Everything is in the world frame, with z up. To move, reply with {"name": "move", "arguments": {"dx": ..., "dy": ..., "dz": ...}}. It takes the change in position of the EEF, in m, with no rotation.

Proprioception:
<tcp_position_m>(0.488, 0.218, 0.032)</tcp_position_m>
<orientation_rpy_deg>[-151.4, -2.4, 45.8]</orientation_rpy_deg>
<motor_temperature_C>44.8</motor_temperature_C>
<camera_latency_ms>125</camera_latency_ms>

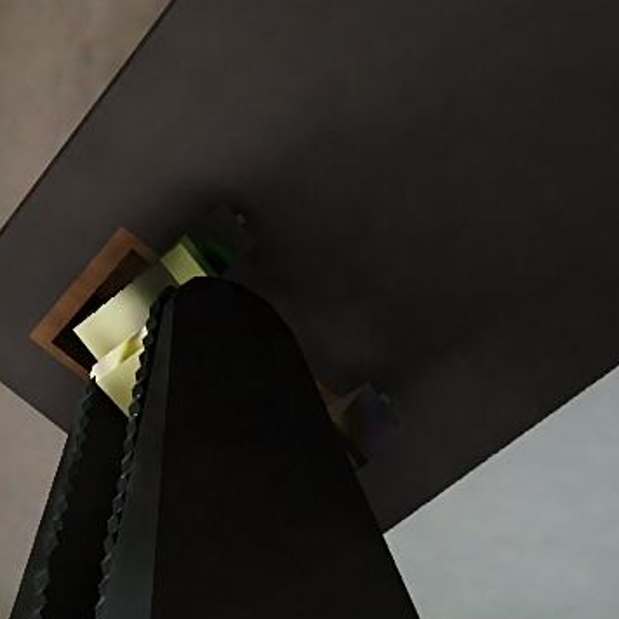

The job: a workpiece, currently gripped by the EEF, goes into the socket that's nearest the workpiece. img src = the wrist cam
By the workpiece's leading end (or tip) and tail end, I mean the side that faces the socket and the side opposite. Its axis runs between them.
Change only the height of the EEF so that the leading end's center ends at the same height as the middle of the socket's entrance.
{"name": "move", "arguments": {"dx": 0.000, "dy": 0.000, "dz": -0.002}}
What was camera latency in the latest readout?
125 ms
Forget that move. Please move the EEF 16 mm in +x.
{"name": "move", "arguments": {"dx": 0.016, "dy": 0.000, "dz": 0.000}}
